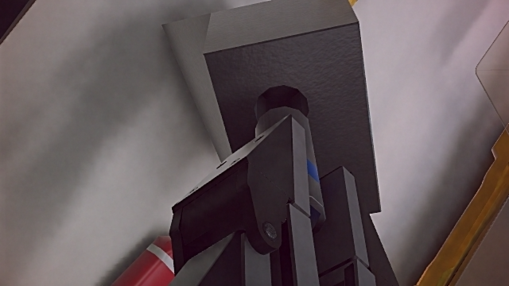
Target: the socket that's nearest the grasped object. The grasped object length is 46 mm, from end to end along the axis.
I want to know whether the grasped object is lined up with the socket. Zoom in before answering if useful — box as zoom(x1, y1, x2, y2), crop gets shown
zoom(250, 50, 370, 170)
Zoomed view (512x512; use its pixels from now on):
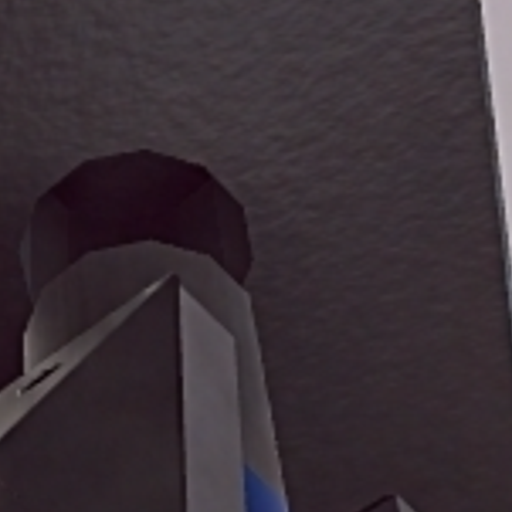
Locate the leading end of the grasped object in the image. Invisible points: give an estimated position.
(141, 338)
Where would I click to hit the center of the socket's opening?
(136, 255)
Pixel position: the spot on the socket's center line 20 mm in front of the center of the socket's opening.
(147, 373)
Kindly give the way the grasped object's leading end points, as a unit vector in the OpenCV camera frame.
[-0.01, -0.58, 0.82]
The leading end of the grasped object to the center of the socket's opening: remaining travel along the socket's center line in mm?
12.9 mm
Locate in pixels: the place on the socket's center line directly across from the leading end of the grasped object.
(143, 328)
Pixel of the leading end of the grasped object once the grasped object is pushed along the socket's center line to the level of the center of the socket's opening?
(134, 264)
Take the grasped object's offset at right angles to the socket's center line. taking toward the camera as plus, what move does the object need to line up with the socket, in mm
+0.9 mm
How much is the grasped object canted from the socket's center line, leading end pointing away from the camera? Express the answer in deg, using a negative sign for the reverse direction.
-3
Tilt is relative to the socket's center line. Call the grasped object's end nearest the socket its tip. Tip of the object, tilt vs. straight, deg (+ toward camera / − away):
3°
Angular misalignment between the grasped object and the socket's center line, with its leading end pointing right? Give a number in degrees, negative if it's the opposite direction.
0
